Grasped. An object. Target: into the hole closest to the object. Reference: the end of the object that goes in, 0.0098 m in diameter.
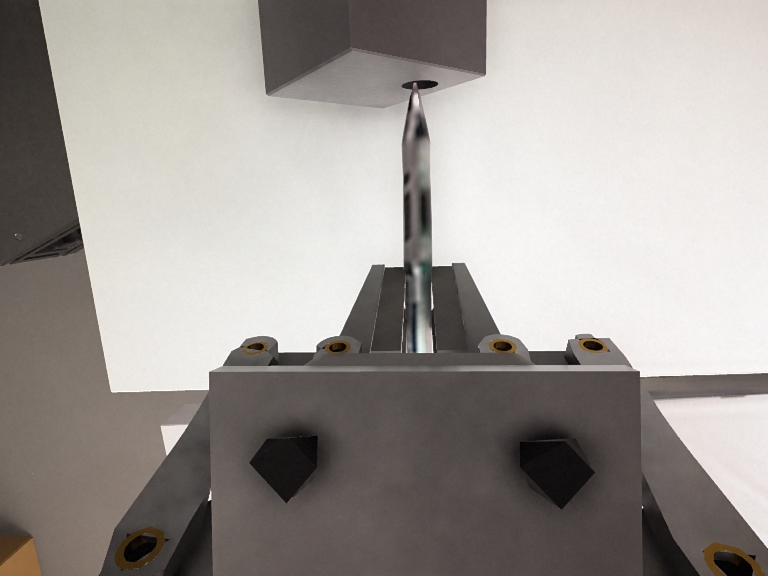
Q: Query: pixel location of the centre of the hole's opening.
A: [419, 85]

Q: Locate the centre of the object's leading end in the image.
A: [415, 83]

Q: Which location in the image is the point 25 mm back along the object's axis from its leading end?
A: [416, 161]

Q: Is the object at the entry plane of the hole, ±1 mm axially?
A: Yes

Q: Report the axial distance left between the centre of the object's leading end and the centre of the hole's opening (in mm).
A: 0

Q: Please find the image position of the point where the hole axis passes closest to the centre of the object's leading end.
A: [419, 85]

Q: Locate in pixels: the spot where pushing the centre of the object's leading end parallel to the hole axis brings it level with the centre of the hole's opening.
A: [415, 82]

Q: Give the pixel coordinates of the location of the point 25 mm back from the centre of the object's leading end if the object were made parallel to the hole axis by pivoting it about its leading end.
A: [416, 161]

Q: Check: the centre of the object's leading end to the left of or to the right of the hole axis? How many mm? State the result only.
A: 2 mm left

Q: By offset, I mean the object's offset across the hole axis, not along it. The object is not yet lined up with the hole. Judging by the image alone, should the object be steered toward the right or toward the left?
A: Toward the right

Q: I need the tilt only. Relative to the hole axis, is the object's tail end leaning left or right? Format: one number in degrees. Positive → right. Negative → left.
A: -0.6

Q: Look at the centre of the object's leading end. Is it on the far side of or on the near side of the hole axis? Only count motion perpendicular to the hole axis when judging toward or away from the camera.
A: Near side

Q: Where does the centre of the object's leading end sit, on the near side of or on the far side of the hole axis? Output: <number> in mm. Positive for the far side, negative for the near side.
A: -3

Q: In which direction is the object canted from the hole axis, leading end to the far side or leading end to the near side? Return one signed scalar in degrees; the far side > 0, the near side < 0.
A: +0.5
